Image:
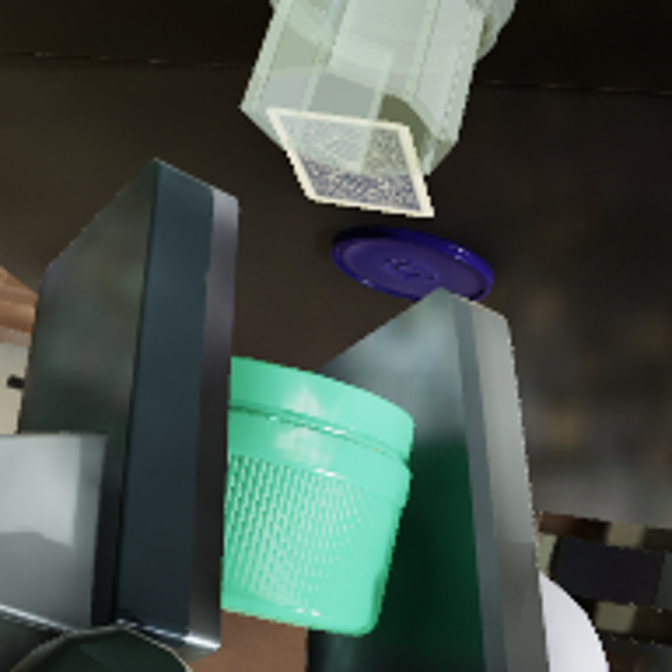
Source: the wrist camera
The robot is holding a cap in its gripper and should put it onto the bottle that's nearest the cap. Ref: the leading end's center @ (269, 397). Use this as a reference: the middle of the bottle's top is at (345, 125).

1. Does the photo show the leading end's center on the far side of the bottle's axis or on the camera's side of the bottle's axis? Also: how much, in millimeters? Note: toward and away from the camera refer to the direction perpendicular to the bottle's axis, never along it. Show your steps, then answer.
Leading end at (269, 397), bottle at (345, 125)
Gap along the axis ≈ 26.2 mm
Pushed straight on, it lands at (347, 134)
Its miss has a component of 7.9 px away from the camera
Scale that way ≈ 4.81 px/mm
Offset = 7.9 / 4.81 = 1.6 mm
Answer: Far side, 1.6 mm
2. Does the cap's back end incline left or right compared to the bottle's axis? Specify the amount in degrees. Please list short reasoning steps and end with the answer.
Leading end at (269, 397)
10 mm back along its center line: (243, 510)
If it were straight, that would be at (235, 508)
The difference has a component of 7.8 px right
At about 12.15 px/mm, that's 7.8 / 12.15 = 0.6 mm
Its back end leans asin(0.6 / 10) = 3° that way, so its leading end points left
Answer: Right, 3°
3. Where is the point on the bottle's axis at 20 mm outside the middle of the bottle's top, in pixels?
(285, 325)
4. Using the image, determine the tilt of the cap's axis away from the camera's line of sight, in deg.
78°
